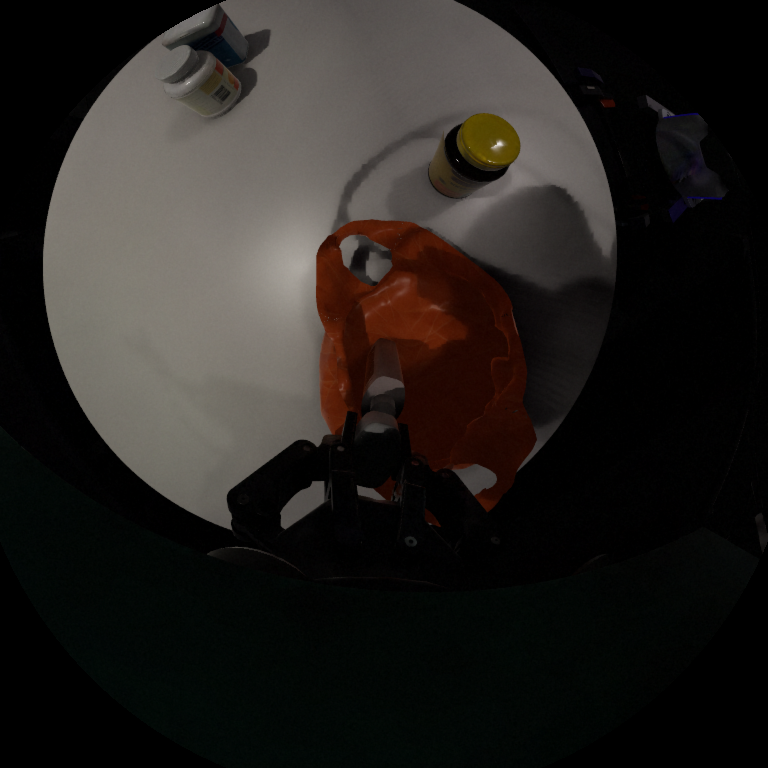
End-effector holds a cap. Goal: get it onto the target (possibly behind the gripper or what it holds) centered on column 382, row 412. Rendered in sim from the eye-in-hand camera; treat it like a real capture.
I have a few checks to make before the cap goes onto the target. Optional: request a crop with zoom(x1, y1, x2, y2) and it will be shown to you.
zoom(330, 390, 430, 490)
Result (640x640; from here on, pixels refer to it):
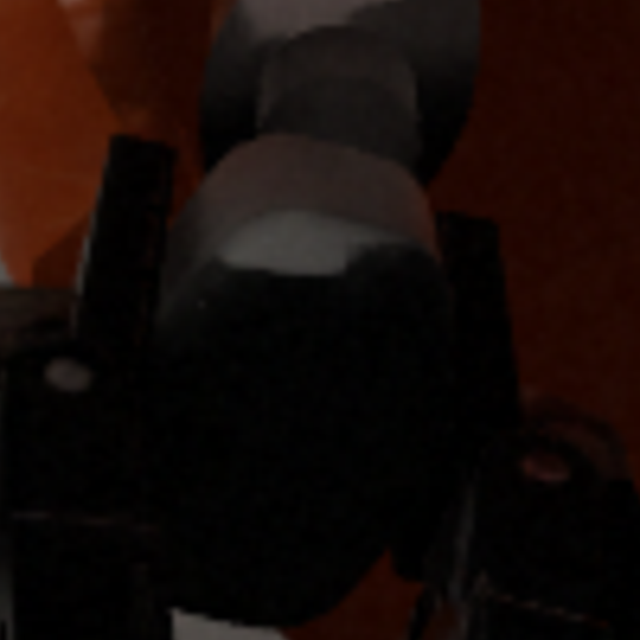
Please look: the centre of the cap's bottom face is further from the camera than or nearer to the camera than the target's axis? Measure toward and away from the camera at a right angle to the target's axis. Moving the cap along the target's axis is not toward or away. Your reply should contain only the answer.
Further
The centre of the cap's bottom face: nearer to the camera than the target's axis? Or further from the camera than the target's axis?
Further
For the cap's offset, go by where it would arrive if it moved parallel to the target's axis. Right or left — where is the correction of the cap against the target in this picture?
Right
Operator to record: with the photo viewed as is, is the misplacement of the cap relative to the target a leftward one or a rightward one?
Leftward
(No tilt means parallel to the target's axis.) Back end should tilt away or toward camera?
away
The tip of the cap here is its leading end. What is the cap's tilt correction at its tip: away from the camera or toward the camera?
The tip needs 11° toward the camera.
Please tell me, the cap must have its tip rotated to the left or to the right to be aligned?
To the right.
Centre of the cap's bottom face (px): (277, 339)
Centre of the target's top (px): (338, 146)
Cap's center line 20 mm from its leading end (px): (284, 433)
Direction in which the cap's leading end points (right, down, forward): [-0.07, -0.25, 0.96]
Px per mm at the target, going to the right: 9.0
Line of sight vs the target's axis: 32°
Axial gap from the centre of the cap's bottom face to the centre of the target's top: 21 mm
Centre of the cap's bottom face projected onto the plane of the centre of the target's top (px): (280, 226)
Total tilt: 12°
